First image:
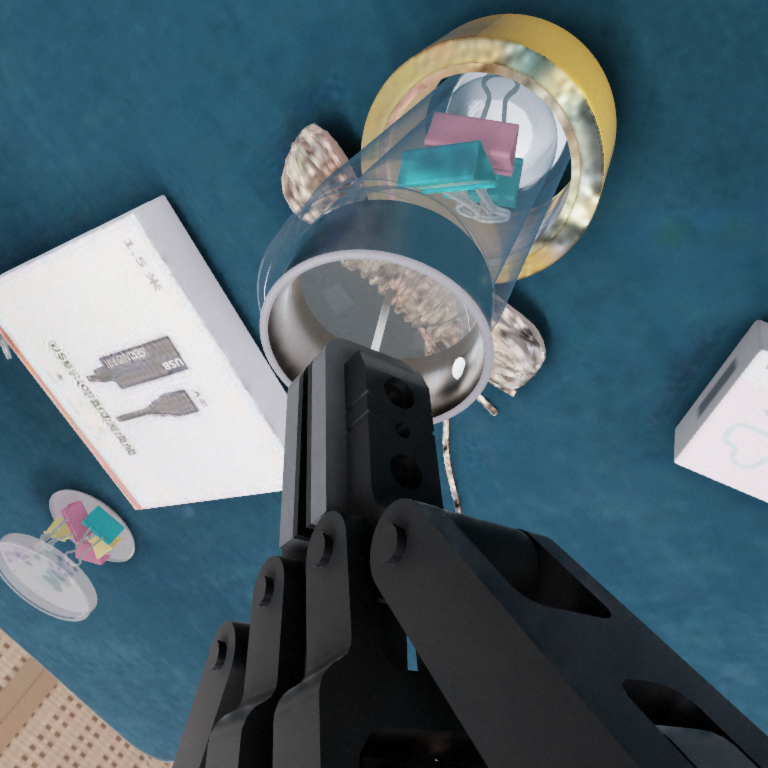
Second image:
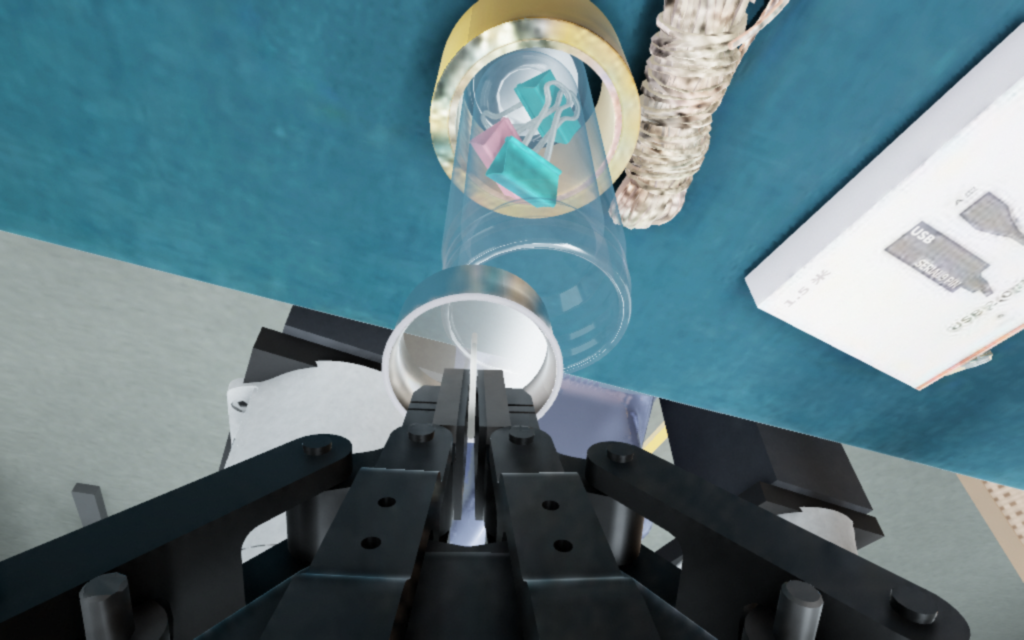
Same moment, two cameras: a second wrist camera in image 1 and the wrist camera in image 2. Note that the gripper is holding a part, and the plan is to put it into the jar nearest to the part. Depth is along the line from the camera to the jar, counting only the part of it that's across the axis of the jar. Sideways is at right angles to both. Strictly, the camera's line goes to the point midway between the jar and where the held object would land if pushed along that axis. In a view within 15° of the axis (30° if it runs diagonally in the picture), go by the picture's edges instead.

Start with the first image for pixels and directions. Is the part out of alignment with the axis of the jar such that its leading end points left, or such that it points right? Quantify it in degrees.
Left, 13°

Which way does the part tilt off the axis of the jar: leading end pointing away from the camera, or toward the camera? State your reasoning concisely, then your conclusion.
Leading end at (390, 289)
10 mm back along its center line: (383, 316)
If it were straight, that would be at (375, 309)
The difference has a component of 1.4 px away from the camera
At about 3.6 px/mm, that's 1.4 / 3.6 = 0.4 mm
Its back end leans asin(0.4 / 10) = 2° that way, so its leading end points toward the camera
Final answer: Toward

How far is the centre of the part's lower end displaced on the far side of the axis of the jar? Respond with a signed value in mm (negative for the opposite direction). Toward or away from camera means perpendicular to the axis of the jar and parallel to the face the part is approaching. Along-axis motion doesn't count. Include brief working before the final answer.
The first image: leading end at (390, 289), jar at (359, 321)
The second image: leading end at (474, 333), jar at (536, 317)
Let g be the gap along the axis, d the offset away from the first image's camera, and s the offset to the right in the first image
s ≈ 1.4 mm
In the first image it looks -10.4 mm out along the axis: 0.61 g + 0.79 d = -10.4
In the second image it looks -19.4 mm across the axis (right is positive): 1.0 d + 0.04 s = -19.4
Solving: g = 8.1 mm, d = -19.5 mm
Final answer: -19.5
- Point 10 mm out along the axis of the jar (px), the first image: (345, 341)
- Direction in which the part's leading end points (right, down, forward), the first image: [0.17, -0.70, 0.69]
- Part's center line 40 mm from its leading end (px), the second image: (471, 416)
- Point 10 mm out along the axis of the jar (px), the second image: (537, 340)
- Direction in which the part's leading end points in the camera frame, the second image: [-0.04, -0.50, 0.86]
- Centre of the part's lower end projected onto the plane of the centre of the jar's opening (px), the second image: (475, 315)
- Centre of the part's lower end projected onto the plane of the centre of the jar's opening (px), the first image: (401, 274)
